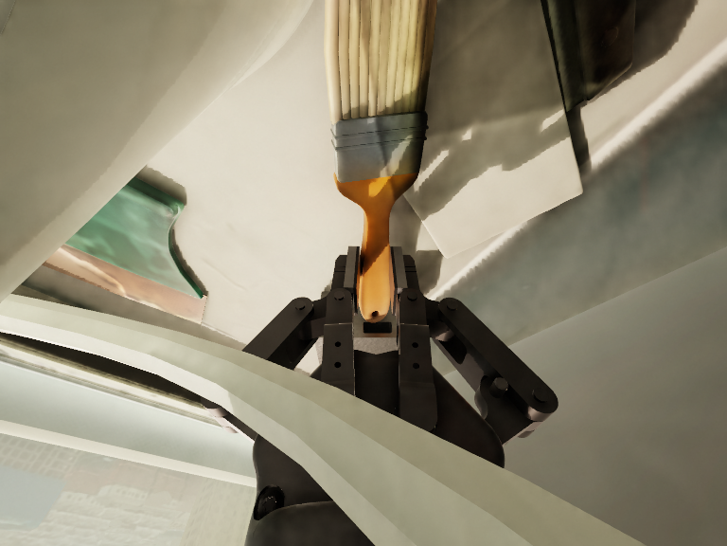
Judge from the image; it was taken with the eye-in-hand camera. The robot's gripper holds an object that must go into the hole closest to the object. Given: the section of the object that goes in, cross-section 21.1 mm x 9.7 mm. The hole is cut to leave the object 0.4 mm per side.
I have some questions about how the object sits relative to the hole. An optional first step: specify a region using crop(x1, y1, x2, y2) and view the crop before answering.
crop(290, 210, 440, 360)
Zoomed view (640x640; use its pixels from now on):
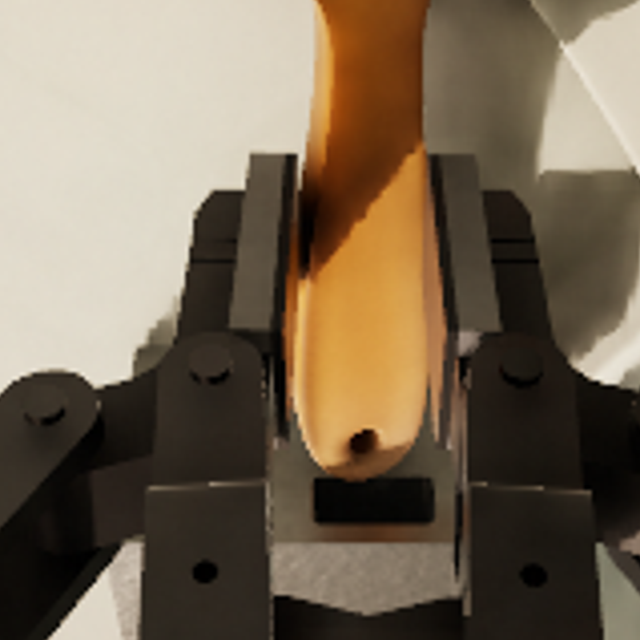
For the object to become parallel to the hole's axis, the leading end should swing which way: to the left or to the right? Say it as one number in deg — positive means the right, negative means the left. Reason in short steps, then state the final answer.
Leading end at (359, 462)
50 mm back along its center line: (360, 259)
If it were straight, that would be at (360, 248)
The difference has a component of 0.2 px to the left
At about 6.57 px/mm, that's 0.2 / 6.57 = 0.0 mm
Its back end leans asin(0.0 / 50) = 0° that way
Answer: 0
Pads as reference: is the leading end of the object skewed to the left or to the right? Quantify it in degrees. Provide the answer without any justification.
0°
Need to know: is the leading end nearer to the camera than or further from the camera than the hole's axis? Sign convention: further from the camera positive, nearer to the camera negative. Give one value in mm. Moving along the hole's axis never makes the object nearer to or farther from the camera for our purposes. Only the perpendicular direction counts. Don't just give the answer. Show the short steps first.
Leading end at (359, 462), hole at (372, 500)
Gap along the axis ≈ 1.1 mm
Pushed straight in, it lands at (359, 466)
Its miss has a component of 33.4 px further from the camera
Scale that way ≈ 4.46 px/mm
Offset = 33.4 / 4.46 = 7.5 mm
Answer: 7.5
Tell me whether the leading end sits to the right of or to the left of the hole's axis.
left
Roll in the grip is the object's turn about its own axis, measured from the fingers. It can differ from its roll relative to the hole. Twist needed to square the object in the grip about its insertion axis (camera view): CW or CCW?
CW
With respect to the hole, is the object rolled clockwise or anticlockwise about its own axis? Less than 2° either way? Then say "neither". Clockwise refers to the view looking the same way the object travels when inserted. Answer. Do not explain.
anticlockwise
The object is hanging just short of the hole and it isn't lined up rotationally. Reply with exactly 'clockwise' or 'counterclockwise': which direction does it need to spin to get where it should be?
clockwise
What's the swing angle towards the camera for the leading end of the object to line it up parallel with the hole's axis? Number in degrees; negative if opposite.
3
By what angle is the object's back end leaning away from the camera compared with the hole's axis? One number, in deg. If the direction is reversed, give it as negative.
-3
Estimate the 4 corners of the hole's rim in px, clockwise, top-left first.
(310, 476), (433, 476), (436, 524), (309, 525)
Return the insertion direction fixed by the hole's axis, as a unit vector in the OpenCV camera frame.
[0.02, 0.75, 0.66]
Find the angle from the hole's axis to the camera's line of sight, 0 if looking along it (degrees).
38
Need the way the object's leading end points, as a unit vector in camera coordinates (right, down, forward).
[0.02, 0.72, 0.69]
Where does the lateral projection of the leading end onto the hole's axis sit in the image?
(372, 496)
